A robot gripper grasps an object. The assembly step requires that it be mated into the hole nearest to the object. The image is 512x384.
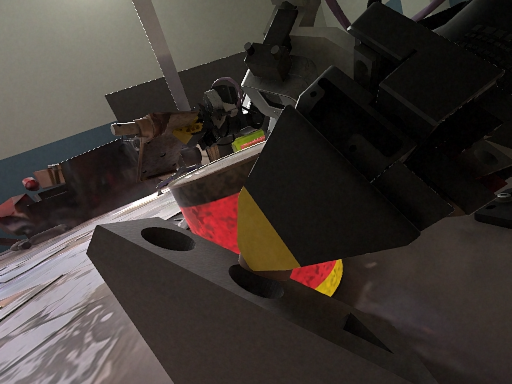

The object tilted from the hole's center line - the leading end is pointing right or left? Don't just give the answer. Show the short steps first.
Leading end at (263, 270)
10 mm back along its center line: (268, 252)
If it were straight, that would be at (269, 254)
The difference has a component of 1.7 px left
At about 1.83 px/mm, that's 1.7 / 1.83 = 0.9 mm
Its rear end leans asin(0.9 / 10) = 5° that way, so its leading end points right
Final answer: right

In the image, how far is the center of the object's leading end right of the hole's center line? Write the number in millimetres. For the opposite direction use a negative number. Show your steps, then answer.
Leading end at (263, 270), hole at (256, 279)
Gap along the axis ≈ 6.5 mm
Pushed straight in, it lands at (258, 281)
Its miss has a component of 3.2 px right
Scale that way ≈ 1.83 px/mm
Offset = 3.2 / 1.83 = 1.7 mm
Final answer: 1.7

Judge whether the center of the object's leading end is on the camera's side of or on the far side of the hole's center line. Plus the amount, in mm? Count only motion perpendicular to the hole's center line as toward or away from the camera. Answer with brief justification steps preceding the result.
Leading end at (263, 270), hole at (256, 279)
Gap along the axis ≈ 6.5 mm
Pushed straight in, it lands at (258, 281)
Its miss has a component of 0.3 px towards the camera
Scale that way ≈ 0.76 px/mm
Offset = 0.3 / 0.76 = 0.4 mm
Final answer: camera's side, 0.4 mm

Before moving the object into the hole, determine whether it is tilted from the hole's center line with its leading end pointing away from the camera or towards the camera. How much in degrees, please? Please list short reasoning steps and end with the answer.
If it were straight, the object would be seen about 70° from end-on
It's seen about 78° from end-on
Its rear end leans 78 - 70 = 8° away from the camera, so its leading end points towards the camera
Final answer: towards, 8°

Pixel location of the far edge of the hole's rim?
(260, 269)

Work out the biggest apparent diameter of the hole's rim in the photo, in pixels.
60 px

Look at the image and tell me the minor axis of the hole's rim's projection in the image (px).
25 px

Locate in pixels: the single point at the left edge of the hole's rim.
(229, 267)

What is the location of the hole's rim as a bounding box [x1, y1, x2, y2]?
[228, 264, 283, 298]

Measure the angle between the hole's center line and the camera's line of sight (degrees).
67°

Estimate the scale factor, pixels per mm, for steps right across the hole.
1.8

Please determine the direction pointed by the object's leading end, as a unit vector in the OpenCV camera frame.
[-0.30, 0.95, -0.12]
